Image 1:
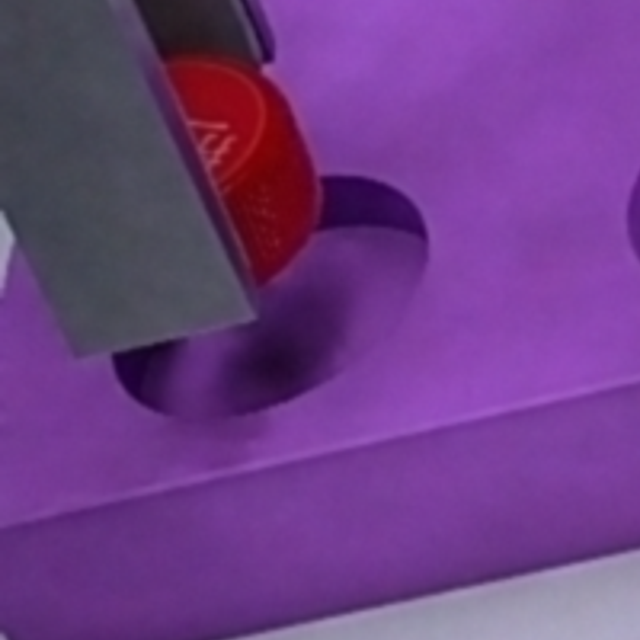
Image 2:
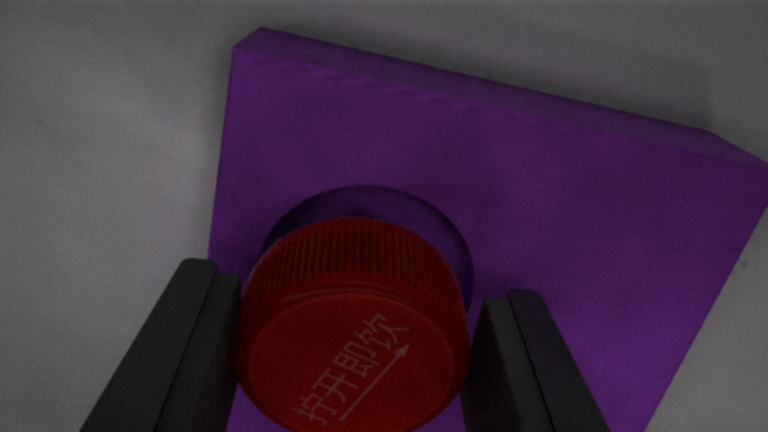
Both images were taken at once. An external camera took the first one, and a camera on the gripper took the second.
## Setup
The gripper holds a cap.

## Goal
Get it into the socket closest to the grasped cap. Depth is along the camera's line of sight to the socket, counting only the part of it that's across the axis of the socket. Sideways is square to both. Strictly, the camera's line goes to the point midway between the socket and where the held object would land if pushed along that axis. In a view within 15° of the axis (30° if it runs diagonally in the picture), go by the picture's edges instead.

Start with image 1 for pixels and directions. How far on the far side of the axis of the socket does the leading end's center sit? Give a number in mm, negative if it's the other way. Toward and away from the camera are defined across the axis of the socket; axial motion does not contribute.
-0.4
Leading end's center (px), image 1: [182, 234]
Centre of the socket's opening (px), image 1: [269, 294]
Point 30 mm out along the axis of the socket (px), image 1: [150, 85]
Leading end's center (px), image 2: [353, 305]
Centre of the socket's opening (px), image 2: [365, 286]
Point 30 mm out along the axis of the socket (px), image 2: [362, 423]
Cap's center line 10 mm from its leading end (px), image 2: [352, 358]
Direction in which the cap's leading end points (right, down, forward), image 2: [-0.02, -0.52, 0.85]
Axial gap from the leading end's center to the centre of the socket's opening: 12.3 mm
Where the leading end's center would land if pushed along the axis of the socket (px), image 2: [355, 262]
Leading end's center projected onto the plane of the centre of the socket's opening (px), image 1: [230, 319]
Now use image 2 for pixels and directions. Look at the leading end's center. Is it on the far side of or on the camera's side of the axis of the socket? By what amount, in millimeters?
4.4 mm to the camera's side
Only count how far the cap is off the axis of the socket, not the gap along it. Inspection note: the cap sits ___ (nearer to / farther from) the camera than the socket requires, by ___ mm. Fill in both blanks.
Nearer to, 4.4 mm
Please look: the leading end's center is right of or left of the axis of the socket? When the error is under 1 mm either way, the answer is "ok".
Left
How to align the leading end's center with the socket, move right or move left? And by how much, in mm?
1.6 mm right
